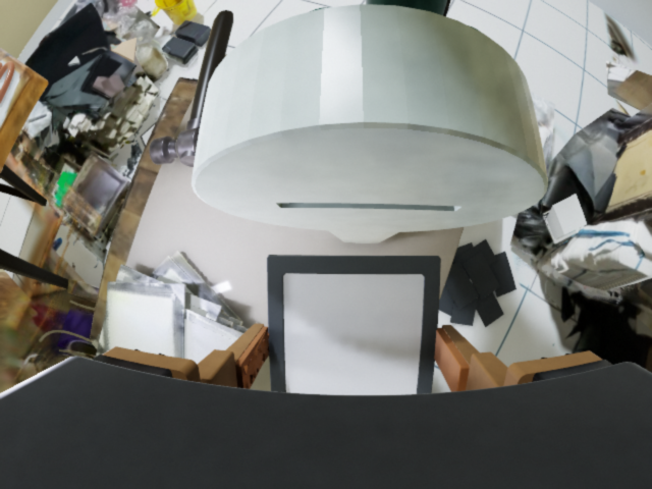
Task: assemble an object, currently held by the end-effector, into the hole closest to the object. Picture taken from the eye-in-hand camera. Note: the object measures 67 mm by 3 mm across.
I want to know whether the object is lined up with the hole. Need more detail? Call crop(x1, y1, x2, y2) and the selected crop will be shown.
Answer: crop(200, 139, 550, 489)
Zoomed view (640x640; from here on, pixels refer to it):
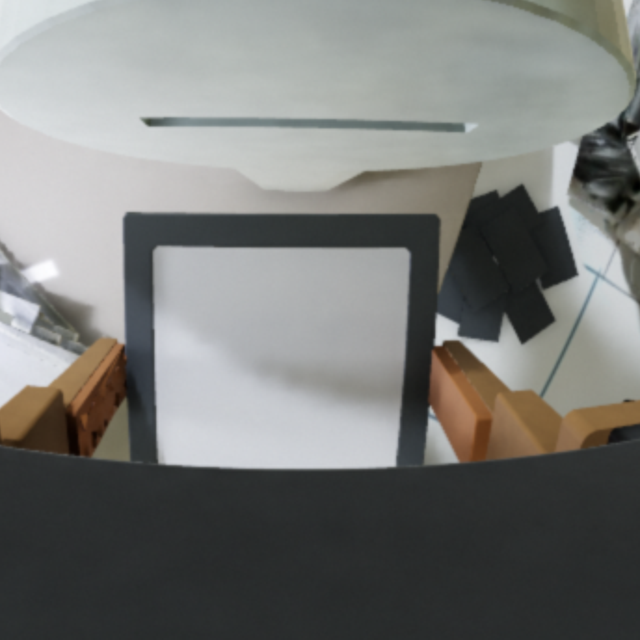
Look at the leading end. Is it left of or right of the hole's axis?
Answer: left
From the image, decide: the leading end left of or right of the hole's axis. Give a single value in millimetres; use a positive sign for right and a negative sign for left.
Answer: -5.7
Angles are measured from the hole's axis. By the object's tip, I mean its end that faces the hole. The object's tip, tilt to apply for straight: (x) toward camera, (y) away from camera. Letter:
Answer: y
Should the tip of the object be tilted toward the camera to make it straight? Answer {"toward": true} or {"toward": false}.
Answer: {"toward": false}
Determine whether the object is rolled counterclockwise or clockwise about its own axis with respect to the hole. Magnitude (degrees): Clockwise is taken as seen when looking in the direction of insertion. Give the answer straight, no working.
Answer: clockwise, 1°
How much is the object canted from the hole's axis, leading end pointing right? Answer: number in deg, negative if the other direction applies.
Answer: -1
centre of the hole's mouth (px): [310, 123]
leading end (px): [282, 213]
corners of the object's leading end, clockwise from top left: [125, 212], [128, 212], [434, 213], [438, 214]
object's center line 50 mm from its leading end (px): [277, 437]
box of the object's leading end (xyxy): [125, 212, 438, 214]
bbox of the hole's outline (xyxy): [139, 117, 479, 132]
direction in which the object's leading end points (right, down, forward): [0.00, -1.00, -0.02]
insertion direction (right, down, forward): [0.03, -0.99, 0.12]
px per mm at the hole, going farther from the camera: 1.1
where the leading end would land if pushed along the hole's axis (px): [283, 122]
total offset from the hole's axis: 5.7 mm
